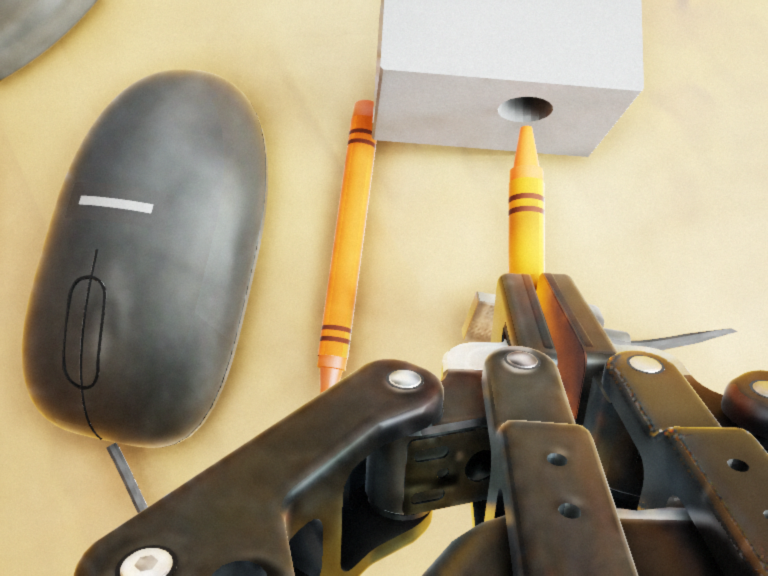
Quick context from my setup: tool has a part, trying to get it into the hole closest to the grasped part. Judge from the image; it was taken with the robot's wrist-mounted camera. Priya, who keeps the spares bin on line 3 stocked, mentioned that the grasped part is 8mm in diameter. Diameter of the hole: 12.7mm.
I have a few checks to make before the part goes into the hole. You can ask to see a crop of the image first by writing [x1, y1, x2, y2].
[450, 50, 630, 230]
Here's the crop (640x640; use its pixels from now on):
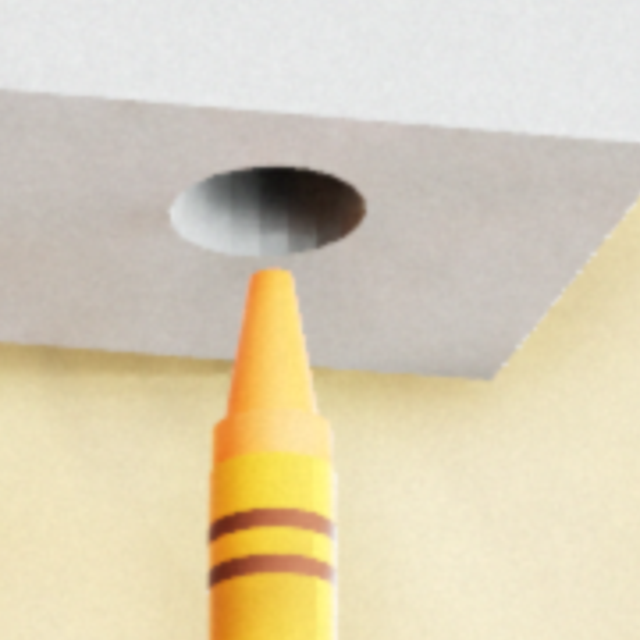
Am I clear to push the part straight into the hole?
Yes. It's lined up and straight, so guide it straight in.
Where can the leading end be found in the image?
(270, 272)
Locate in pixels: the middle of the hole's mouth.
(267, 212)
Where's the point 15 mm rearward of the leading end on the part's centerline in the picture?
(271, 489)
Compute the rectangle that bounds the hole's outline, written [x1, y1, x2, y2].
[169, 165, 366, 256]
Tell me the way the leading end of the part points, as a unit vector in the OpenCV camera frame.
[0.04, -0.97, 0.23]
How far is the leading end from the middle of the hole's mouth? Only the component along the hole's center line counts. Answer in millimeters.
5.1 mm
